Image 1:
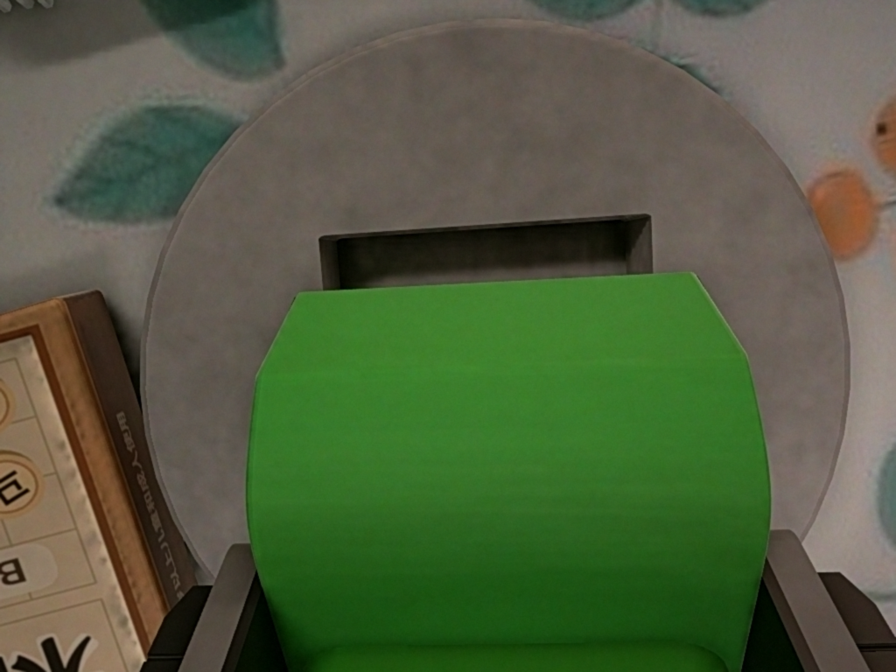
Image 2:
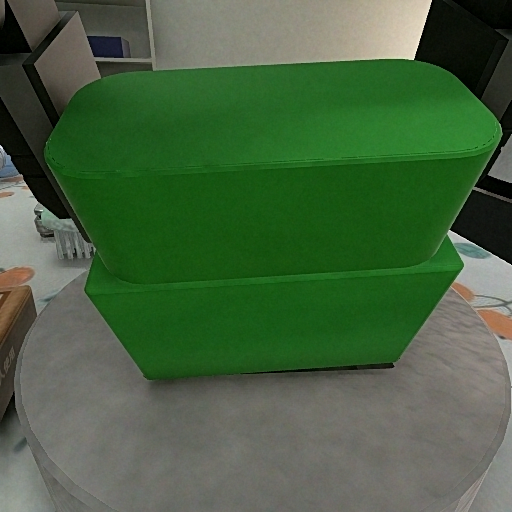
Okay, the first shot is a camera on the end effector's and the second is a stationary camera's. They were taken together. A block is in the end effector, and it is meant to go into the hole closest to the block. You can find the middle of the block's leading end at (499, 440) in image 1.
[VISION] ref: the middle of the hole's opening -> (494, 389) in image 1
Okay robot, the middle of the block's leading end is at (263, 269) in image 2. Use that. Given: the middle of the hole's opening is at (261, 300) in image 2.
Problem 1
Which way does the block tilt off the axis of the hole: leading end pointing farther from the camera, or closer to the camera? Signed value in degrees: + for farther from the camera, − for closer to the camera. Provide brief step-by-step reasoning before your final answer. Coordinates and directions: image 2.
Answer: If it were straight, the block would be seen about 61° from end-on
It's seen about 37° from end-on
Its back end leans 61 - 37 = 24° closer to the camera, so its leading end points farther from the camera
Answer: +24

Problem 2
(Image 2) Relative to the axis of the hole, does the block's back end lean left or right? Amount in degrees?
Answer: left, 1 degree

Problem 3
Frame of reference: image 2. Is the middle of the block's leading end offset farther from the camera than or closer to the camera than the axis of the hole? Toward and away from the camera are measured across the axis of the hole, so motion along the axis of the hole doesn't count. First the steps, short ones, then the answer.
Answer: Leading end at (263, 269), hole at (261, 300)
Gap along the axis ≈ 15.3 mm
Pushed straight in, it lands at (262, 311)
Its miss has a component of 10.9 px closer to the camera
Scale that way ≈ 1.76 px/mm
Offset = 10.9 / 1.76 = 6.2 mm
Answer: closer

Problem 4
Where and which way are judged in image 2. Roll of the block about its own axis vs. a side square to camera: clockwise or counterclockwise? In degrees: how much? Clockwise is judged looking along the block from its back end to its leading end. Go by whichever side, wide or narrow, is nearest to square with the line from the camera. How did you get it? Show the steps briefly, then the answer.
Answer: Across its leading end, its midline runs from (159, 276) to (365, 263)
Square to the camera, that would run from (160, 270) to (367, 268)
So it's rolled about 4° counterclockwise
Answer: counterclockwise, 4 degrees

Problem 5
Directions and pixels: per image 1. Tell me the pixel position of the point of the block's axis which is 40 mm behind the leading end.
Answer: (508, 638)

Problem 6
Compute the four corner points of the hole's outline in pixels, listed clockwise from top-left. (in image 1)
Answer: (318, 235), (651, 213), (662, 536), (346, 556)

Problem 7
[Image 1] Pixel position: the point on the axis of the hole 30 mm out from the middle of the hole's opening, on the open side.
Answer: (505, 426)

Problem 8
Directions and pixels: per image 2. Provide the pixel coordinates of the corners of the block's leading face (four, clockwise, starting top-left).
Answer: (169, 205), (342, 195), (399, 362), (145, 381)

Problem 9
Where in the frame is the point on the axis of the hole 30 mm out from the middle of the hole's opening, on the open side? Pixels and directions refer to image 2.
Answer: (263, 216)

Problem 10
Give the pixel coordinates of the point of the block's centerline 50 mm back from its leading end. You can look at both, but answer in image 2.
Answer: (261, 110)

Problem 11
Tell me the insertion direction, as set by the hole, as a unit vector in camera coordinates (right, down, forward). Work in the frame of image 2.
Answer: [-0.01, 0.89, 0.45]

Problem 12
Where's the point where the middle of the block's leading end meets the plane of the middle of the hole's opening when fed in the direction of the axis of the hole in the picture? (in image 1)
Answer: (494, 420)
